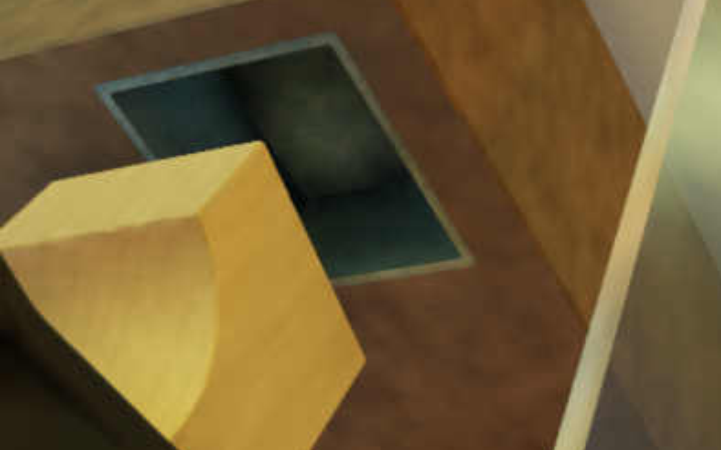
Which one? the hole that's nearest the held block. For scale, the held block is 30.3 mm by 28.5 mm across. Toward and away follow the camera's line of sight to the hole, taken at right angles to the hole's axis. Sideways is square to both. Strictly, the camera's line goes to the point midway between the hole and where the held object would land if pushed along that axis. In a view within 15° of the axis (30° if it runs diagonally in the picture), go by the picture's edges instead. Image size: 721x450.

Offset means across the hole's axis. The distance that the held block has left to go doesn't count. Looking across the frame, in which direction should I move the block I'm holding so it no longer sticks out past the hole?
To the right.

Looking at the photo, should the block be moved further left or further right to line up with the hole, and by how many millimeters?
Further right, 2 mm

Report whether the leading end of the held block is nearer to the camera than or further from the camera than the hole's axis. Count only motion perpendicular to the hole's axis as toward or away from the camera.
further

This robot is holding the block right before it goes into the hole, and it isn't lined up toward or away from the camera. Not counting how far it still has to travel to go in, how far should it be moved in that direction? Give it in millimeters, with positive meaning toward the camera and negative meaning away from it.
+4 mm

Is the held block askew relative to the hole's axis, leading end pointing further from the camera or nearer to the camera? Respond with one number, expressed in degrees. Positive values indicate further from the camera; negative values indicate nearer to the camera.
+8.9

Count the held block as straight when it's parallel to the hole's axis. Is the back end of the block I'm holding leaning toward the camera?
Yes.

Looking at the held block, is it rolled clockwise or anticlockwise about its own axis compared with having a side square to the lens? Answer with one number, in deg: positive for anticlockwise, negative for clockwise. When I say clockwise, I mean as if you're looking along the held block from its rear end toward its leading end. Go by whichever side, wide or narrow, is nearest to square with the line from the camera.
-33.2

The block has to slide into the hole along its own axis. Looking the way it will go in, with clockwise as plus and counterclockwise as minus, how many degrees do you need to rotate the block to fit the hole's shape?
-2.0°

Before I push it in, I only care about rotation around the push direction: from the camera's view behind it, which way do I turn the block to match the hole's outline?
Counterclockwise

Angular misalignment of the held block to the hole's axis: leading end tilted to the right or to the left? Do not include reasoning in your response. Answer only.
right

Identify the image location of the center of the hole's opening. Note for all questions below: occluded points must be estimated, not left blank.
[288, 177]

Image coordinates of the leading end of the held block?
[211, 271]

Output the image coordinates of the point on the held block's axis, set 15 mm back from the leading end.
[145, 350]

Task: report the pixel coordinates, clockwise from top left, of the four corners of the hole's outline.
[108, 93], [330, 43], [463, 258], [252, 291]

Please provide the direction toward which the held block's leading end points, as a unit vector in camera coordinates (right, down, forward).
[0.19, -0.45, 0.88]

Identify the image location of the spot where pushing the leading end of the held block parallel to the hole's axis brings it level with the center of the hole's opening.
[263, 186]

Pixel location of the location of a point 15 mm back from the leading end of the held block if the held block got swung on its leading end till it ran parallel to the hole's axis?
[151, 369]
